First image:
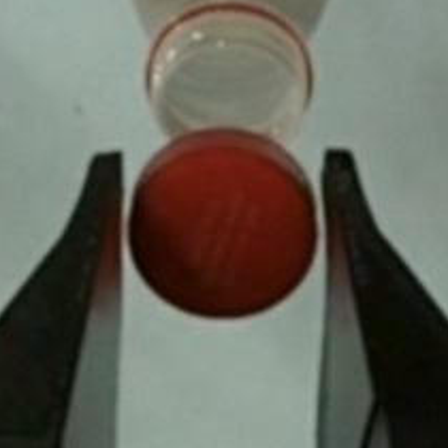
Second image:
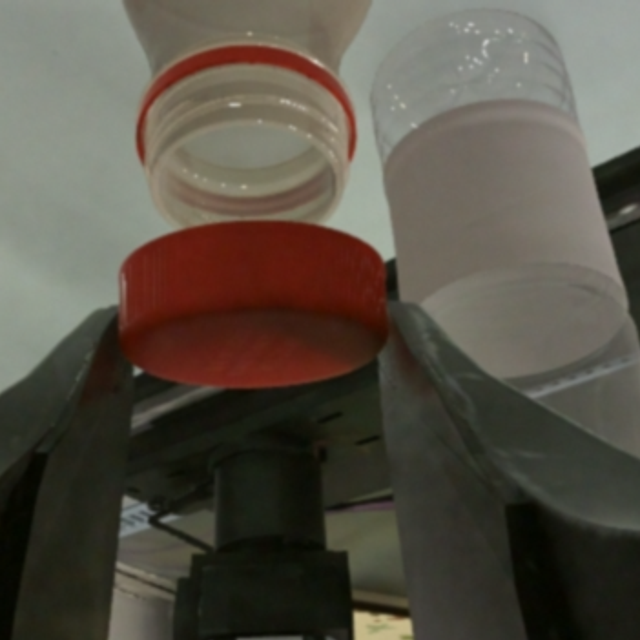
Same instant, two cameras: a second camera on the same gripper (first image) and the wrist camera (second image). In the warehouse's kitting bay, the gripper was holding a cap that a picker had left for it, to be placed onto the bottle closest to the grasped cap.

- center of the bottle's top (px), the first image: [228, 108]
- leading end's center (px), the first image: [223, 215]
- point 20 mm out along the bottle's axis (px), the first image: [227, 159]
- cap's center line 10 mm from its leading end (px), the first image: [222, 236]
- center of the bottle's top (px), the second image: [247, 191]
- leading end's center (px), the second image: [252, 278]
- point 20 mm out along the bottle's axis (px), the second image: [248, 283]
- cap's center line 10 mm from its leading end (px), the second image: [254, 340]
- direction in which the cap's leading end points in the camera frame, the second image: [-0.03, -0.94, 0.34]
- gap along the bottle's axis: 26.4 mm
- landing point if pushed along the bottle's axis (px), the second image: [249, 150]
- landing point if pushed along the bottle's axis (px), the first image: [225, 144]

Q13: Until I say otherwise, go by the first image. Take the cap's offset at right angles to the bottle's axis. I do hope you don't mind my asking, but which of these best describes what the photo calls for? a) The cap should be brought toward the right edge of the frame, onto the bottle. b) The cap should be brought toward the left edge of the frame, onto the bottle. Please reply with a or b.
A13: a

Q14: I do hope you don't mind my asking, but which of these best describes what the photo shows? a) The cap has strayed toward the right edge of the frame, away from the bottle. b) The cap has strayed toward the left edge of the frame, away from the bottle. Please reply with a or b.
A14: b

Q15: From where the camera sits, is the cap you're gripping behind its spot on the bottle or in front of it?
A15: Behind

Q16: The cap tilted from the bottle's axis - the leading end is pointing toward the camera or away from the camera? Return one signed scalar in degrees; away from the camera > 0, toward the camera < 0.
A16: 13

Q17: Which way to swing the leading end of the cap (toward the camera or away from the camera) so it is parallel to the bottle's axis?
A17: toward

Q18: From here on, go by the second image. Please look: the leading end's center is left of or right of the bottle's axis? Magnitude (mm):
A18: right, 0.6 mm

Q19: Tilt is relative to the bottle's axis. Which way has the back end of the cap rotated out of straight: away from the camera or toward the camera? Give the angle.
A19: Away from the camera, 13°

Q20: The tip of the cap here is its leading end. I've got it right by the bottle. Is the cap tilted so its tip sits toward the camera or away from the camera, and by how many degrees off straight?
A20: Tip toward the camera, 13°

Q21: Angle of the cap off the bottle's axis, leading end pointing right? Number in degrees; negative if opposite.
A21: -1
